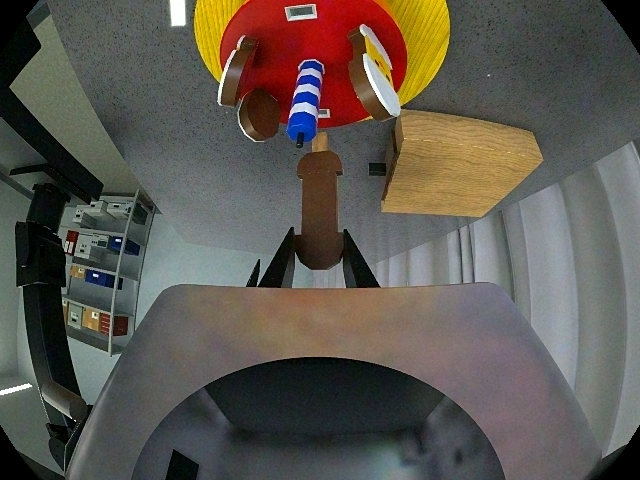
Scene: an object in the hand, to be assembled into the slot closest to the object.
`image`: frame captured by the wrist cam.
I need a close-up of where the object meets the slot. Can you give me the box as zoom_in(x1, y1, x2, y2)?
zoom_in(270, 80, 370, 180)
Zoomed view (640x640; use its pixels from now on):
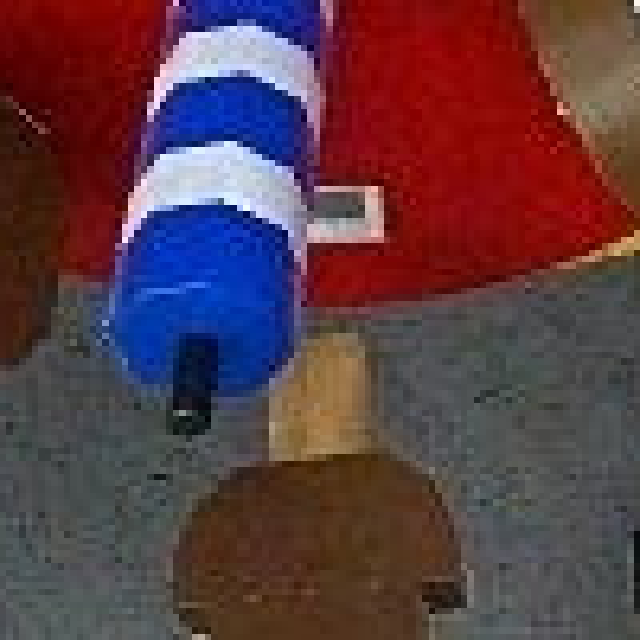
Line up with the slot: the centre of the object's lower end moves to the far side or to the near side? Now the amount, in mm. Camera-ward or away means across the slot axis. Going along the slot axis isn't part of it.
near side, 2 mm
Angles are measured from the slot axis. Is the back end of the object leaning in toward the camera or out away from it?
away
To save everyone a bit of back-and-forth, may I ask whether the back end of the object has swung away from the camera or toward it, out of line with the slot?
Away
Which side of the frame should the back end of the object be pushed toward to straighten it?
Left
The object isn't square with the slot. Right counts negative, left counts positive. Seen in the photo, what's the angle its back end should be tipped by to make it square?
4°
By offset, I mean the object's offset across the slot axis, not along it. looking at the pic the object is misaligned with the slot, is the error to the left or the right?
to the right
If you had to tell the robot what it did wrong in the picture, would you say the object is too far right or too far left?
I'd say it's too far right.
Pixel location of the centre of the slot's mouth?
(313, 215)
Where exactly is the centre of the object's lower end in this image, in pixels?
(320, 337)
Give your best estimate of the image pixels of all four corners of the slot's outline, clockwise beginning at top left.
(251, 198), (369, 193), (374, 233), (259, 237)
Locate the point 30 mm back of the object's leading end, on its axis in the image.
(320, 611)
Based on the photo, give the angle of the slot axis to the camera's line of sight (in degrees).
45 degrees
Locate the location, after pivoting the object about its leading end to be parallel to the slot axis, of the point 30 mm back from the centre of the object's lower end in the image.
(300, 591)
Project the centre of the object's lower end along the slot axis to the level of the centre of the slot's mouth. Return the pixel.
(329, 232)
